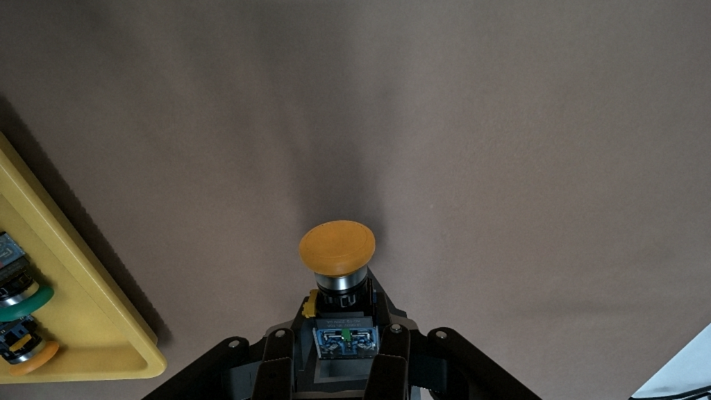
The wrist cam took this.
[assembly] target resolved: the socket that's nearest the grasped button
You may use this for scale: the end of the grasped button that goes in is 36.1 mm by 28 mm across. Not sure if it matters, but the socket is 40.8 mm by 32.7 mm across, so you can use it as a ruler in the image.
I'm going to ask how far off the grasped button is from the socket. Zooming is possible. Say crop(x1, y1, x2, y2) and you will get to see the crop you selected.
crop(240, 200, 440, 400)
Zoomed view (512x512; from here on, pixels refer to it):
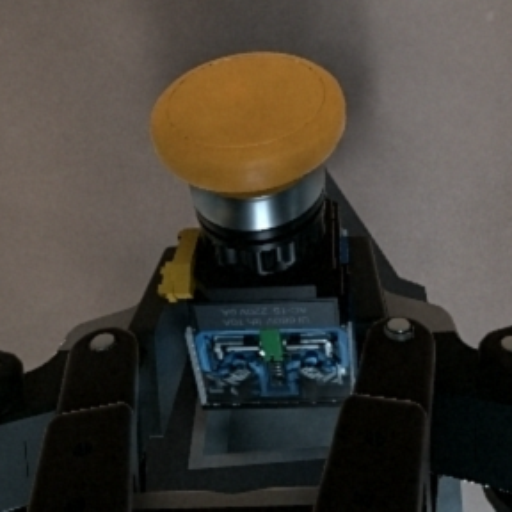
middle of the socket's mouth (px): [290, 376]
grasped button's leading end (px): [282, 352]
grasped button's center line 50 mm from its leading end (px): [261, 200]
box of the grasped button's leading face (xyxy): [202, 301, 358, 410]
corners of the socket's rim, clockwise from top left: [217, 323], [365, 308], [379, 441], [202, 456]
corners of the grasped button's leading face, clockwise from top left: [219, 306], [352, 301], [358, 407], [202, 410]
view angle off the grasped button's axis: 36°
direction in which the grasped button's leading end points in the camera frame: [0.09, 0.90, 0.43]
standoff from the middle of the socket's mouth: 5 mm
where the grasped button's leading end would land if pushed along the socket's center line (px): [286, 365]
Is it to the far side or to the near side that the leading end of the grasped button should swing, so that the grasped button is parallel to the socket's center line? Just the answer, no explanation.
far side
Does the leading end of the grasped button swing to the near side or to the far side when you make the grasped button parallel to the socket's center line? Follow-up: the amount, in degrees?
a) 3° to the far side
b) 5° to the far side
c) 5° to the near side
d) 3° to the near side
a
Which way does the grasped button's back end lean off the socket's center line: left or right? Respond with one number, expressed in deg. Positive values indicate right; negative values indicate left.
6
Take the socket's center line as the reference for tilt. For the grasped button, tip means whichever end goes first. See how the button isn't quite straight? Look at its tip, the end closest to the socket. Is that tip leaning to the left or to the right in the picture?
Left
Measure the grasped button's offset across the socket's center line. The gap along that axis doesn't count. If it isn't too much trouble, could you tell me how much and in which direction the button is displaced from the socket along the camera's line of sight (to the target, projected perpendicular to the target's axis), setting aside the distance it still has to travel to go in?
3 mm away from the camera
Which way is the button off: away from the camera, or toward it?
away
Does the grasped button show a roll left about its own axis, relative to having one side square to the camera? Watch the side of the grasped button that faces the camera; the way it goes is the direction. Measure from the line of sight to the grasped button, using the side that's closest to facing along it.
yes
